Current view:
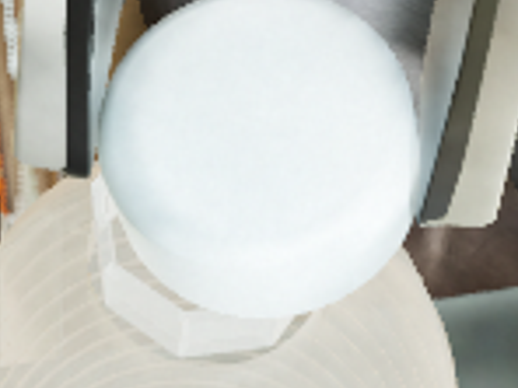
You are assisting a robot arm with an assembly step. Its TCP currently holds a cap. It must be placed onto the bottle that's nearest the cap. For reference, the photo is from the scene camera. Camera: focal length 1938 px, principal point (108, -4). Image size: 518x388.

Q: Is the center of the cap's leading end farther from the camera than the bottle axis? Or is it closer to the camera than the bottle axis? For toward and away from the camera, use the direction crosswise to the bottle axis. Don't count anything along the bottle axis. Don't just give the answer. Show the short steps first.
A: Leading end at (268, 178), bottle at (210, 211)
Gap along the axis ≈ 4.9 mm
Pushed straight on, it lands at (265, 199)
Its miss has a component of 18.8 px farther from the camera
Scale that way ≈ 9.02 px/mm
Offset = 18.8 / 9.02 = 2.1 mm
Answer: farther

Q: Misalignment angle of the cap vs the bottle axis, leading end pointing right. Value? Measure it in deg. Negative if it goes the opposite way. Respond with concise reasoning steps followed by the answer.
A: Leading end at (268, 178)
10 mm back along its center line: (254, 130)
If it were straight, that would be at (275, 132)
The difference has a component of 21.0 px left
At about 10.64 px/mm, that's 21.0 / 10.64 = 2.0 mm
Its tail end leans asin(2.0 / 10) = 12° that way, so its leading end points right
Answer: 12
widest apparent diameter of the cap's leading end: 305 px
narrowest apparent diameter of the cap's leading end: 268 px
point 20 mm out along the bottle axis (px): (218, 119)
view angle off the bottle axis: 25°
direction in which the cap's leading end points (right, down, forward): [0.20, 0.53, 0.82]
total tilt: 11°
